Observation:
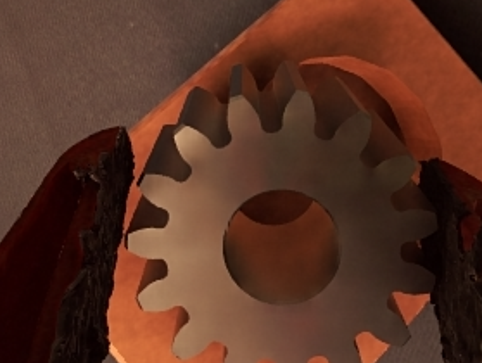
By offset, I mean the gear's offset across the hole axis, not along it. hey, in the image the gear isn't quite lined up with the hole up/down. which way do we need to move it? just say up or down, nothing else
up

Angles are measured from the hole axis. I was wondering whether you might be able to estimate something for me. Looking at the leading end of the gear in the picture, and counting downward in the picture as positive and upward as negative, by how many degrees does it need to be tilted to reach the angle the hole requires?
+17°

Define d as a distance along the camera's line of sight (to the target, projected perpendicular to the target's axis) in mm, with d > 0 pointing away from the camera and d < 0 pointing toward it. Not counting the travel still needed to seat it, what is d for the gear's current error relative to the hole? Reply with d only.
-16.5

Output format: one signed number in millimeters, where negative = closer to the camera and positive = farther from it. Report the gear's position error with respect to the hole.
-16.5

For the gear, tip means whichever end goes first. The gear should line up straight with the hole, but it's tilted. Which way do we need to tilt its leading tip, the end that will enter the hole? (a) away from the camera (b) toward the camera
b

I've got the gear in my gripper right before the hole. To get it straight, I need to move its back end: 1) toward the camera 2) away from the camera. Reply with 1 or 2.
2
